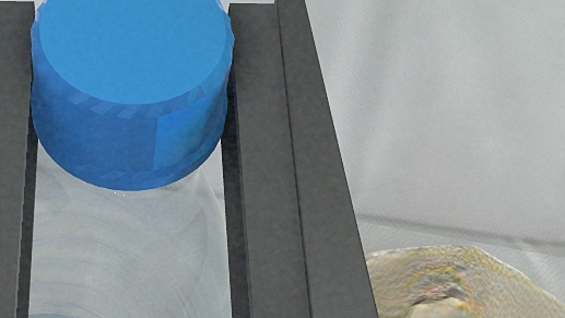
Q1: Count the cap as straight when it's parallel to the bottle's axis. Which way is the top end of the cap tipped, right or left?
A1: It's tipped left.
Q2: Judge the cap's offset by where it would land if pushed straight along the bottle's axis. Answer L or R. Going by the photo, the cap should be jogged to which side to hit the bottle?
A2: R
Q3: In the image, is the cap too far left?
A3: Yes
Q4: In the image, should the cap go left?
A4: No
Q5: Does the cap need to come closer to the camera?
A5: Yes.
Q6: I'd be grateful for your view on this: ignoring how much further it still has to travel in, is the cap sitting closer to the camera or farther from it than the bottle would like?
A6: farther
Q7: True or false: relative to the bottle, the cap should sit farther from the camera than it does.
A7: False
